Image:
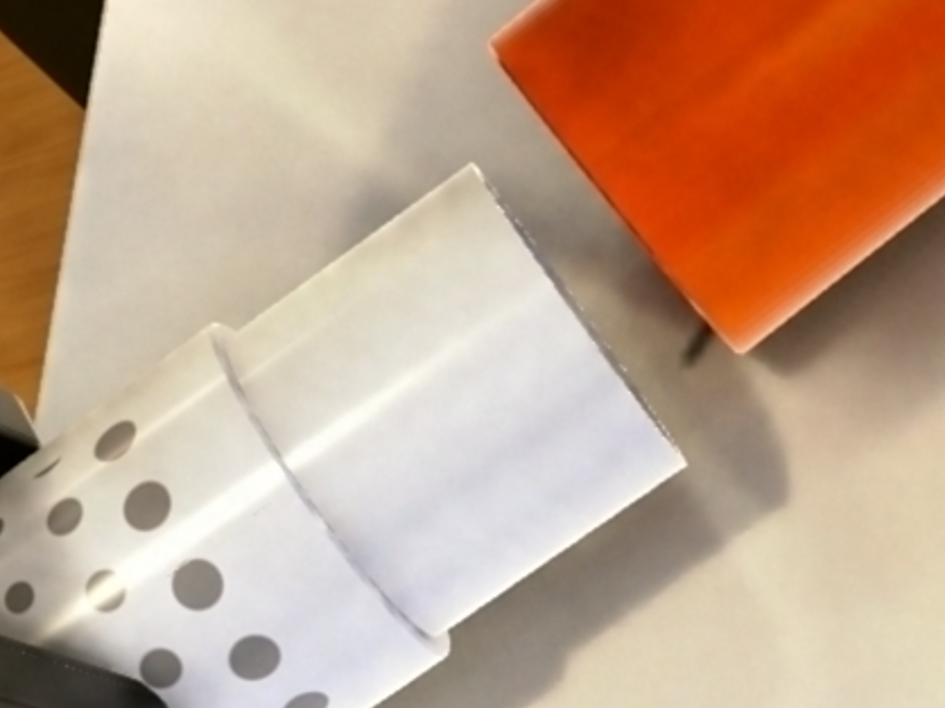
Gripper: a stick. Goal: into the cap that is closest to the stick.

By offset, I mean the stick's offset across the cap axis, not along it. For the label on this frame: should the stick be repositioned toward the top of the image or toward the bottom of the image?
Top
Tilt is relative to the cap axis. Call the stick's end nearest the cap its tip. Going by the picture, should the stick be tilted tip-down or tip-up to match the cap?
tip-up
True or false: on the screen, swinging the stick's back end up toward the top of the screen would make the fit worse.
True
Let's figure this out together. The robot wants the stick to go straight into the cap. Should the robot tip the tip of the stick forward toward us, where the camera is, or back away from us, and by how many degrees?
Forward toward us, 2 degrees.
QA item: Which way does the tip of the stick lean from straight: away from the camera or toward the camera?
The tip leans 2° away from the camera.
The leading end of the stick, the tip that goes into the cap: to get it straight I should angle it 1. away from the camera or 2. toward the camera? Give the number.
2
